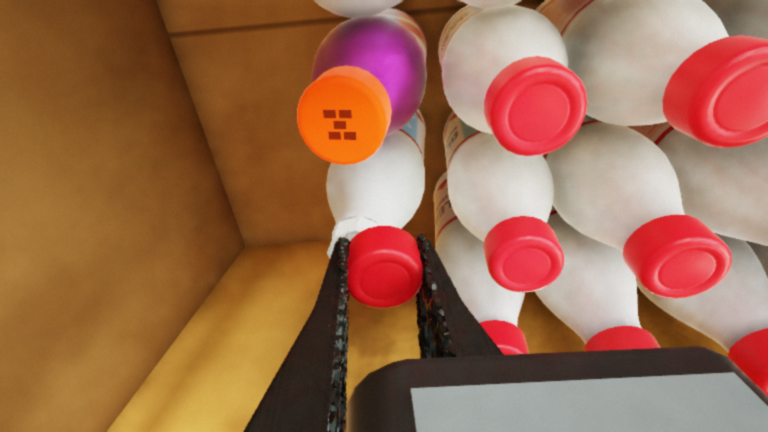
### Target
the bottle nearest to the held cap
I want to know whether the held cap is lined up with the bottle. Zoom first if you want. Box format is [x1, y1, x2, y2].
[280, 130, 470, 320]
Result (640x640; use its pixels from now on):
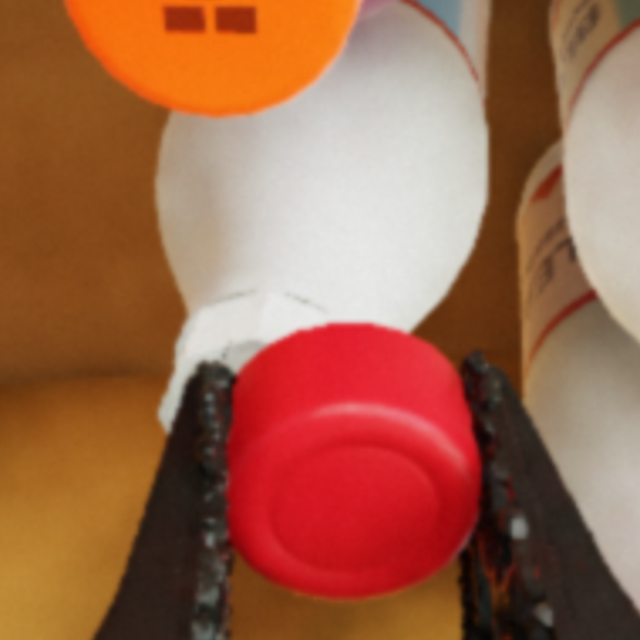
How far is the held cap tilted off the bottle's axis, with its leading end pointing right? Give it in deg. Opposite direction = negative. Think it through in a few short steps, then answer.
Leading end at x=345, y=426
10 mm back along its center line: x=350, y=485
If it were straight, that would be at x=335, y=483
The difference has a component of 15.5 px right
At about 9.19 px/mm, that's 15.5 / 9.19 = 1.7 mm
Its tail end leans asin(1.7 / 10) = 10° that way, so its leading end points left
So: -10
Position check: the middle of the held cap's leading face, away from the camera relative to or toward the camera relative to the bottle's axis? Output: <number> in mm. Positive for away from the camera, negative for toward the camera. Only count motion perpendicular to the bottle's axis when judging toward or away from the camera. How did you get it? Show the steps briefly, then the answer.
Leading end at x=345, y=426, bottle at x=256, y=422
Gap along the axis ≈ 3.1 mm
Pushed straight on, it lands at x=347, y=410
Its miss has a component of 31.3 px toward the camera
Scale that way ≈ 6.63 px/mm
Offset = 31.3 / 6.63 = 4.7 mm
So: -4.7
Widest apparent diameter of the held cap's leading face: 254 px
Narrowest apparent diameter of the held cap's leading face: 198 px
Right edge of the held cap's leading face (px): x=467, y=440
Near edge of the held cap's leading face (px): x=370, y=322
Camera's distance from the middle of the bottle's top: 14.8 cm
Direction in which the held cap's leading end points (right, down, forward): [-0.07, -0.54, 0.84]
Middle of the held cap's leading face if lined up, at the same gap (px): x=252, y=438
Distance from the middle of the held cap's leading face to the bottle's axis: 11.3 mm
